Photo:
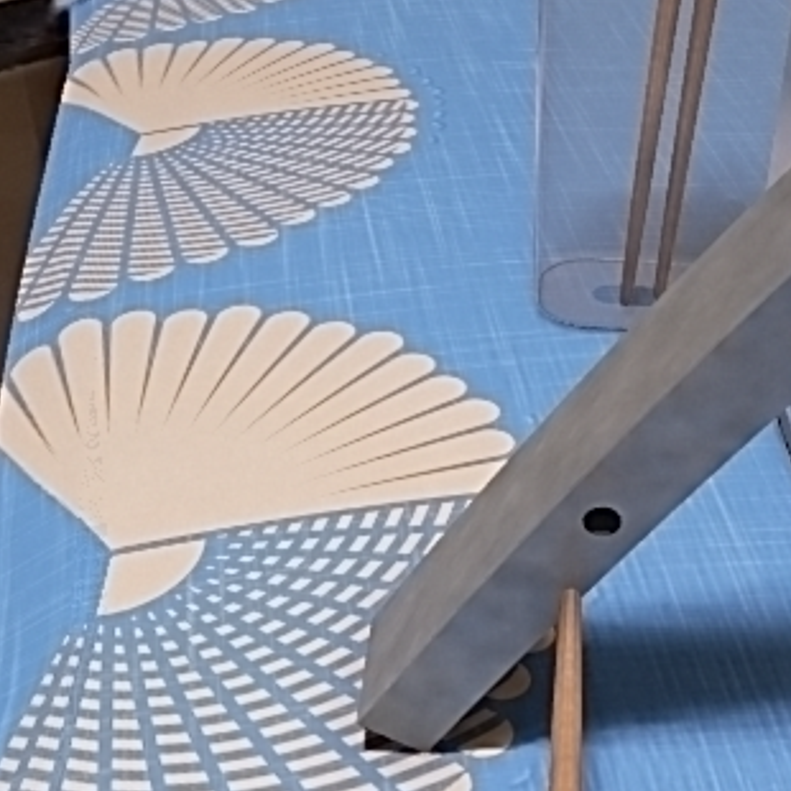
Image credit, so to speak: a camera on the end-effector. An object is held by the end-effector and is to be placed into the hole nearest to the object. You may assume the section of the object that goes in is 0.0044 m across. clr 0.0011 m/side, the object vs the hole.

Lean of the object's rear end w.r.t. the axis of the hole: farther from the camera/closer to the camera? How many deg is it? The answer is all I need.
4.6 degrees closer
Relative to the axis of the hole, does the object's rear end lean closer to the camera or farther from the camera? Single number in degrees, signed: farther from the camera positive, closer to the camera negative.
-4.6
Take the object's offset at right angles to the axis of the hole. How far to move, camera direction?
17 mm toward the camera.
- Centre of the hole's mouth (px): (602, 521)
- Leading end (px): (570, 593)
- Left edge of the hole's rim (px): (582, 521)
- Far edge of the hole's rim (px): (601, 536)
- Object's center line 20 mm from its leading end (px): (568, 663)
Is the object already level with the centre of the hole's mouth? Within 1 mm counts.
Yes
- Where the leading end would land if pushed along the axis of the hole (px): (570, 592)
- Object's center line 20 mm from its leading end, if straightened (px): (568, 669)
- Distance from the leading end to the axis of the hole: 18 mm
